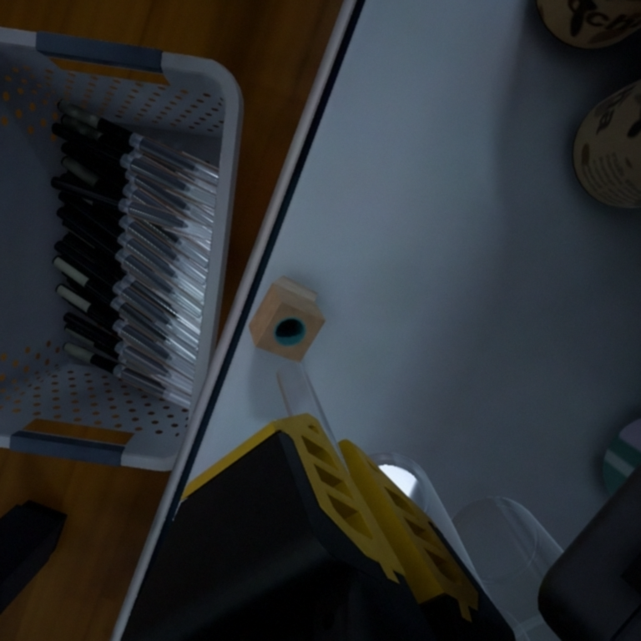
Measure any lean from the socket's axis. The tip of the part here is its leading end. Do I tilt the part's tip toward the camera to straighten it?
Yes.
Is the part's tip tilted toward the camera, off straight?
No.
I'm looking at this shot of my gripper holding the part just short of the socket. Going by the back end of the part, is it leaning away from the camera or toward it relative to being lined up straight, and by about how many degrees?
Toward the camera, 4°
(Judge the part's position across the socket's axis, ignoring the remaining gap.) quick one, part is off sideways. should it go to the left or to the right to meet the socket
to the right
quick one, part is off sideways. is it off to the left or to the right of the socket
to the left
